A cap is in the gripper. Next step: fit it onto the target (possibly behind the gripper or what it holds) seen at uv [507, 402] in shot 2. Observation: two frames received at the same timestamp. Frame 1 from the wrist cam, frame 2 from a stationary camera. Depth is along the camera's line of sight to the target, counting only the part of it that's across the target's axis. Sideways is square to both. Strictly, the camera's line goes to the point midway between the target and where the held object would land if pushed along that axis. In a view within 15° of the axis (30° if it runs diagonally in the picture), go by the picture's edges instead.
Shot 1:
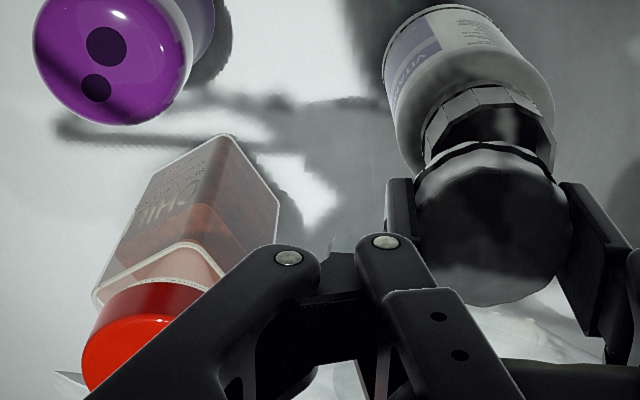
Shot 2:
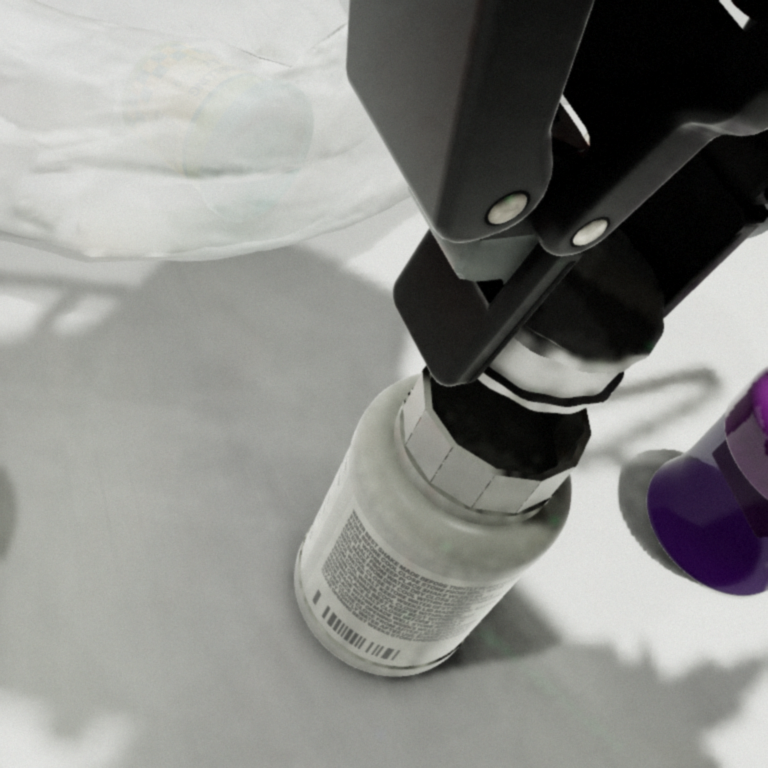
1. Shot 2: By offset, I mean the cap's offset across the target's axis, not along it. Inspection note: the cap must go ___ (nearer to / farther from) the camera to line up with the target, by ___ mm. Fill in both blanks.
Nearer to, 8.5 mm

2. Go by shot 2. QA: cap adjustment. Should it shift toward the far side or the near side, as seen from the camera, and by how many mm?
Near side, 8.5 mm

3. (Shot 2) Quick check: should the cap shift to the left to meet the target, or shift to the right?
It should shift to the right.

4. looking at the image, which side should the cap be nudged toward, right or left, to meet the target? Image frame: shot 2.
right

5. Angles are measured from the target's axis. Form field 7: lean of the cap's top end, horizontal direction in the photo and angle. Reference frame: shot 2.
Right, 5.2°
